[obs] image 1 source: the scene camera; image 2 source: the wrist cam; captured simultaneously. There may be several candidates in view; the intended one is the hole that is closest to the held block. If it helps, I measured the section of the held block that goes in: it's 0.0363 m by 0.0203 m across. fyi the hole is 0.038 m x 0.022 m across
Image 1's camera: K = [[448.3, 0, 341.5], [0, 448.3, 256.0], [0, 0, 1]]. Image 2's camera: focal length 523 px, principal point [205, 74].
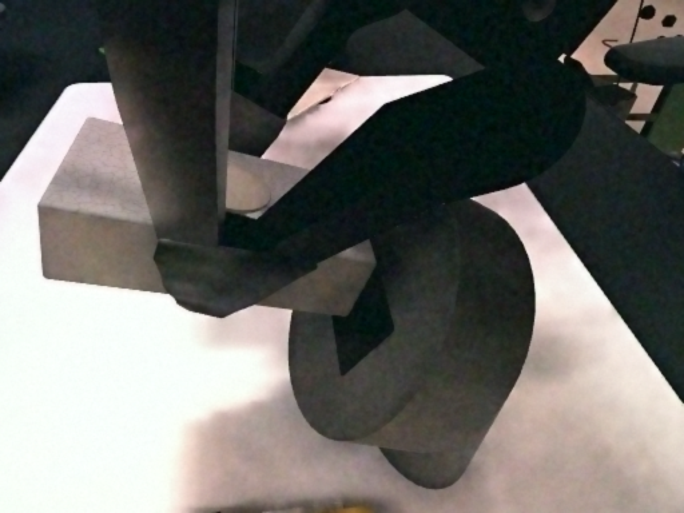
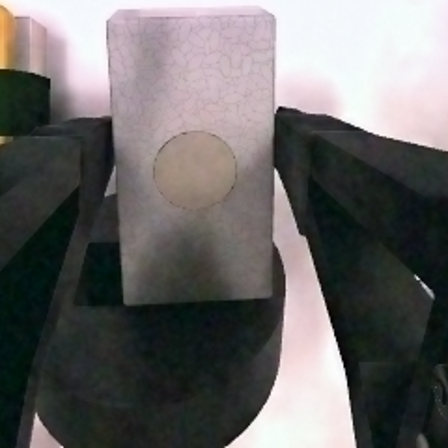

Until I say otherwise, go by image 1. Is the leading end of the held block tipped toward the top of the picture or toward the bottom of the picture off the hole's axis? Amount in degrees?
10° up
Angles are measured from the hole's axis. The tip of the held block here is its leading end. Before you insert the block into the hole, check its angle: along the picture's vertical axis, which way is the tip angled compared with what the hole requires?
Up
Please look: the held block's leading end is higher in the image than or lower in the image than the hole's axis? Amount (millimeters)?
12.4 mm higher
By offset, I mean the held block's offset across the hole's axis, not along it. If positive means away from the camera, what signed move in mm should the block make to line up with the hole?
-6.3 mm
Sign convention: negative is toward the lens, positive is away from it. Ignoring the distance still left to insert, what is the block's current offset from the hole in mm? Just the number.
6.3
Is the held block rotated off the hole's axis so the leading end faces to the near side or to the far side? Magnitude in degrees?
8° to the near side
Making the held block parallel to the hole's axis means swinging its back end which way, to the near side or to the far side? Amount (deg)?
8° to the near side
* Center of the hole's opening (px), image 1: [354, 294]
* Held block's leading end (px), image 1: [350, 244]
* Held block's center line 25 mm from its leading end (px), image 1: [261, 228]
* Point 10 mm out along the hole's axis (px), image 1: [322, 283]
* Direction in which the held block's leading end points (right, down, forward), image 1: [0.92, 0.16, 0.35]
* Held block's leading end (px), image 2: [197, 278]
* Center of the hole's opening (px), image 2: [150, 270]
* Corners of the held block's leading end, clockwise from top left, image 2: [130, 259], [260, 253], [273, 300], [123, 308]
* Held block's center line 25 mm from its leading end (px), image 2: [194, 190]
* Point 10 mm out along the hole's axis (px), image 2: [148, 242]
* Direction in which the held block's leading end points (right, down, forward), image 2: [0.02, 0.97, 0.23]
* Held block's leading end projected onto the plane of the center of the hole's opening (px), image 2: [197, 286]
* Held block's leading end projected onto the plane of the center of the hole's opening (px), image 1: [359, 248]
